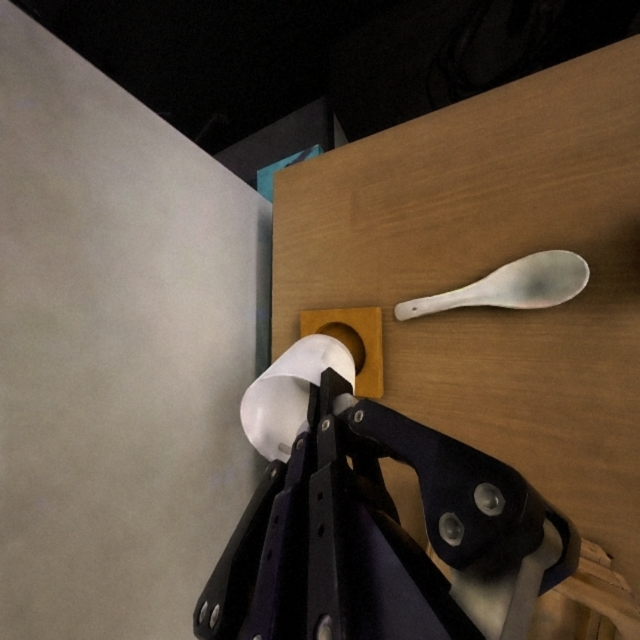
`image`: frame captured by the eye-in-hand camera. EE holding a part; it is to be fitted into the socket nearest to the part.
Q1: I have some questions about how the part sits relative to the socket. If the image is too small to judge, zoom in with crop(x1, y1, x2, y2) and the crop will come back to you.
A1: crop(210, 300, 390, 480)
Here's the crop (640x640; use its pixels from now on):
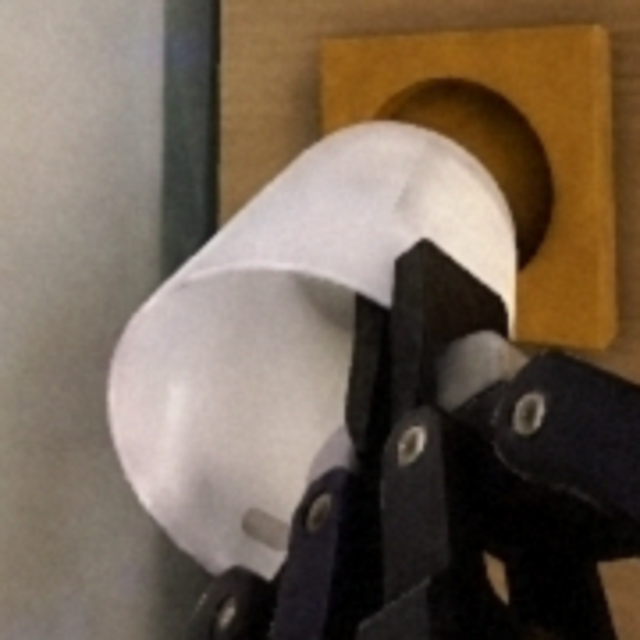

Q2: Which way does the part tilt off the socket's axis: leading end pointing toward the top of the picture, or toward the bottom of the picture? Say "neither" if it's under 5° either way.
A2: Up

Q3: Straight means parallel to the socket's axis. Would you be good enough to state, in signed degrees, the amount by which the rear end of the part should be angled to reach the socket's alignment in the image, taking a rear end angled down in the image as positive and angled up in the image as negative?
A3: -21°

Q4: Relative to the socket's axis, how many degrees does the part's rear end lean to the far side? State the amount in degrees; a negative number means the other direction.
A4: -9

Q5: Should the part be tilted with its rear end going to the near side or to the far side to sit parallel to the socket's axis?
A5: Far side

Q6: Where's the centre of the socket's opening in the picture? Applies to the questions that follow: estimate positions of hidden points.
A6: (448, 184)

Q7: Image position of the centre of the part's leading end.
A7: (395, 232)

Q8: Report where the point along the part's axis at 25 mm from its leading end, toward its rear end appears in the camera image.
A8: (373, 279)

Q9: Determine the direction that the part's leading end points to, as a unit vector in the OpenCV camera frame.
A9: [0.21, -0.27, 0.94]

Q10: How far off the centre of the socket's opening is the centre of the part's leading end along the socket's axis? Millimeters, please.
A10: Unclear at this size: roughly 15 to 42 mm. A closer look would settle it.

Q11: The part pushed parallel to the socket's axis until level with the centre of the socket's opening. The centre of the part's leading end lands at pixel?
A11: (452, 214)

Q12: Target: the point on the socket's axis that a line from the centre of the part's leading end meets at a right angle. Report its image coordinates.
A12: (390, 198)
